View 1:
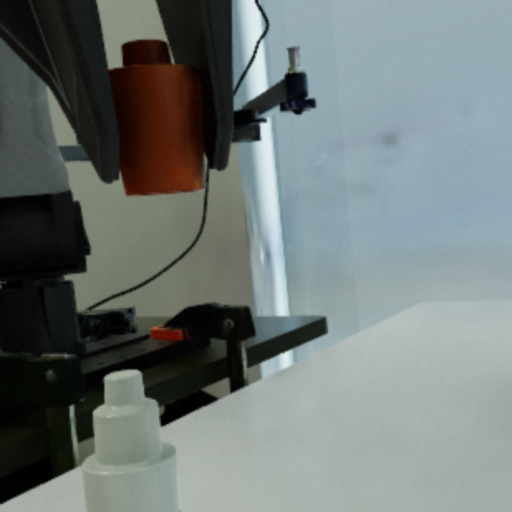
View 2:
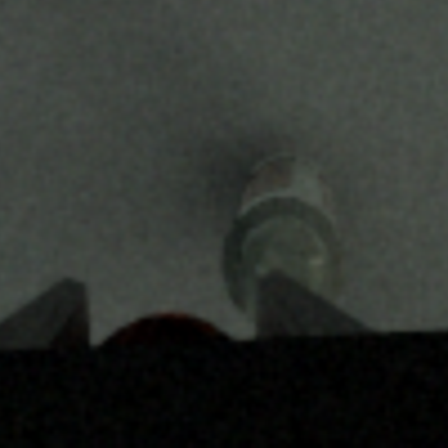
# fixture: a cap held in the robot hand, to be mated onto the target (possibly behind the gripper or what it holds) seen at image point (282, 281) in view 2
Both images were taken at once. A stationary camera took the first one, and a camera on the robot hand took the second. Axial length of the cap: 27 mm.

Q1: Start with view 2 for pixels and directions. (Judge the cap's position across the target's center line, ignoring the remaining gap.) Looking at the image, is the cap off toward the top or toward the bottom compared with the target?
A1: It's off toward the bottom of the image.
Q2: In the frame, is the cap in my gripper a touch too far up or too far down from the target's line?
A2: down
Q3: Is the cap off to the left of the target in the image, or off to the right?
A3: It's off to the left.
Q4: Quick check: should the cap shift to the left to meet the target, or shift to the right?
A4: It should shift to the right.
